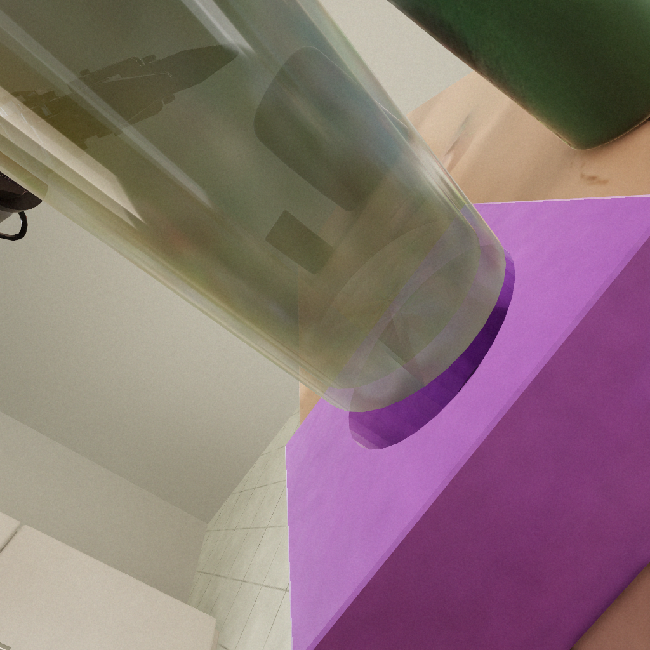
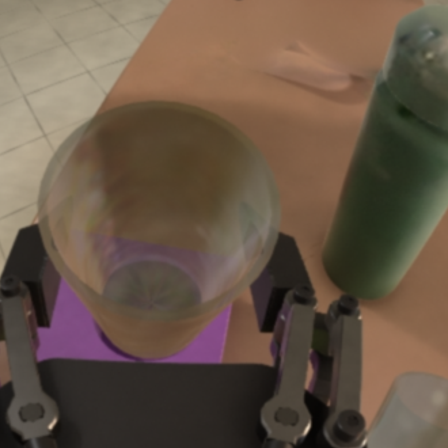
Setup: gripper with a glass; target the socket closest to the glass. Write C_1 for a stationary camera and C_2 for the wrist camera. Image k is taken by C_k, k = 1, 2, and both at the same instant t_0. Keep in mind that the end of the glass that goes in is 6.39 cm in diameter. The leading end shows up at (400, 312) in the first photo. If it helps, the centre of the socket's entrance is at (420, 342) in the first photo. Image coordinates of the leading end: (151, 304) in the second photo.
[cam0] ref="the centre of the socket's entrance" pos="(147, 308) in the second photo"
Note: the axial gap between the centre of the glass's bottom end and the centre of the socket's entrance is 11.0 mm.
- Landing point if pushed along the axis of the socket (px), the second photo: (152, 312)
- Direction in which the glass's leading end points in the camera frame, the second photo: [-0.05, 0.36, 0.93]
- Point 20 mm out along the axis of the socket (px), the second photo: (145, 292)
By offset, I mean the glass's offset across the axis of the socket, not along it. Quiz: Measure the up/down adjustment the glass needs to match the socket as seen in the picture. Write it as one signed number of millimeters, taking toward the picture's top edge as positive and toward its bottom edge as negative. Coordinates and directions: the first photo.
-3 mm
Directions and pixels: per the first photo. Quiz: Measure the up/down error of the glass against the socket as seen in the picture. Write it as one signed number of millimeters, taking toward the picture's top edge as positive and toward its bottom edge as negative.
+3 mm
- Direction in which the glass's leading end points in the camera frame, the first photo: [0.69, 0.59, 0.41]
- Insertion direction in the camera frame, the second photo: [0.03, 0.56, 0.83]
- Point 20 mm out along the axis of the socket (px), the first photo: (364, 302)
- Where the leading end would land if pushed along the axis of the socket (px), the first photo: (430, 334)
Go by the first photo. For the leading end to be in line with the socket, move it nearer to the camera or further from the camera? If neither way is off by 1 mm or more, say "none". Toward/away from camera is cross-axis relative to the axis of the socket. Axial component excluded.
Further
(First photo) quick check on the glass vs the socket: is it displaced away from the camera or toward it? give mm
toward the camera, 2 mm
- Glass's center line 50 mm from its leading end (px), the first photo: (263, 180)
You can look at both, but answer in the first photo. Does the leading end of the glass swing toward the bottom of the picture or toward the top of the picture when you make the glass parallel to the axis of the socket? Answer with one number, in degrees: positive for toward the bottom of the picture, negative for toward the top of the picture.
-7
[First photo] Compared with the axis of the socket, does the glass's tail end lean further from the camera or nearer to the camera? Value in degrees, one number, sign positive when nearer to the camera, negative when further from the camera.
12
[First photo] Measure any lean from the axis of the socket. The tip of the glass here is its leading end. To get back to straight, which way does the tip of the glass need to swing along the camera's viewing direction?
Toward the camera
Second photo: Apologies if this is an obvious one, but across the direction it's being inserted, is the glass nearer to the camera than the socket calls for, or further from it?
nearer
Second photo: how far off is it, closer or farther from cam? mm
closer, 3 mm
